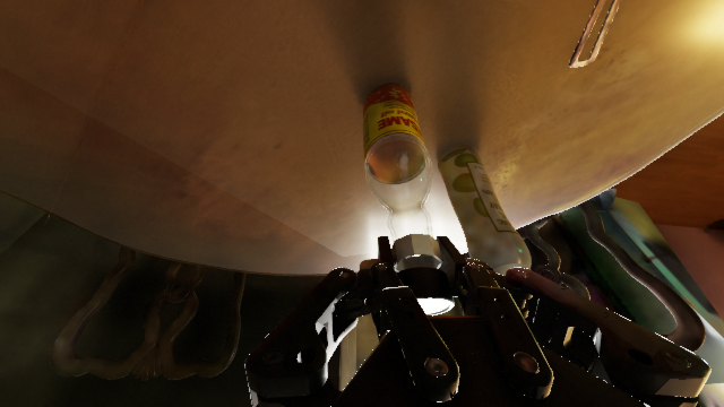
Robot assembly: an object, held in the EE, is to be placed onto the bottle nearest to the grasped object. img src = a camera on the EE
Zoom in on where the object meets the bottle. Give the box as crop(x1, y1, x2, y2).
crop(350, 220, 470, 340)
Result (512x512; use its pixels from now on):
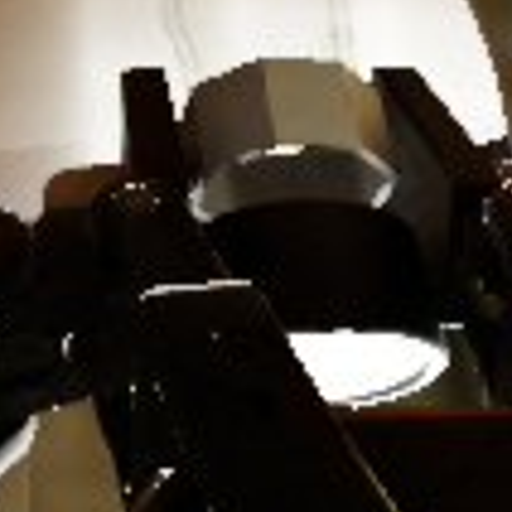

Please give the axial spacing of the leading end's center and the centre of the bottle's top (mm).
7

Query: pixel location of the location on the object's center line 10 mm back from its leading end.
(300, 322)

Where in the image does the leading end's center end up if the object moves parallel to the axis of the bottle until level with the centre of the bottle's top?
(280, 206)

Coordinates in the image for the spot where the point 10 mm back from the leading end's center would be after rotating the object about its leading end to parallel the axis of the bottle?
(300, 321)

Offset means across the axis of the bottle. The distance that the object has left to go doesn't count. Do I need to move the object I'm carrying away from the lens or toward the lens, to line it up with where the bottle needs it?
I need to move it toward the lens.

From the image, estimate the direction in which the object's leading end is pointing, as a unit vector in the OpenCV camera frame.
[-0.02, -0.76, 0.65]

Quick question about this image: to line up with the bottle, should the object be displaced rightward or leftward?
It should be displaced rightward.

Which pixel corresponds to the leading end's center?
(288, 250)
